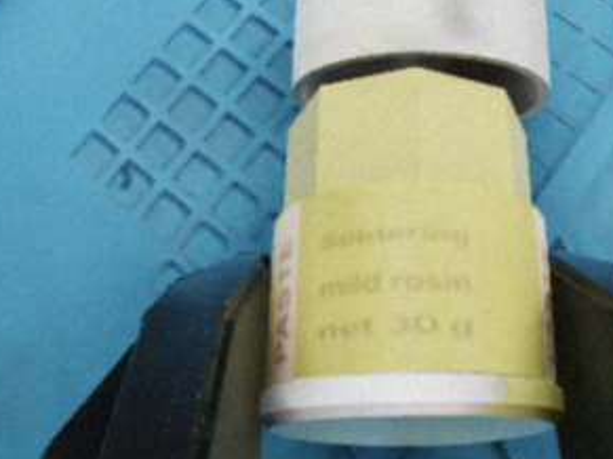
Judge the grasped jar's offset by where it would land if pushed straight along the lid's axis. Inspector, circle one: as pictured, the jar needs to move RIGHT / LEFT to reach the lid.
Right

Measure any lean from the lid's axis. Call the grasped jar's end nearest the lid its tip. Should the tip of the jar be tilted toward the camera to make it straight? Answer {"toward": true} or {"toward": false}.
{"toward": true}

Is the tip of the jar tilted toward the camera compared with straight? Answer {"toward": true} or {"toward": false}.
{"toward": false}

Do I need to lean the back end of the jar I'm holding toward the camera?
No.

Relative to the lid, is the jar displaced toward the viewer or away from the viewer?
Toward the viewer

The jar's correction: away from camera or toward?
Away from the camera.
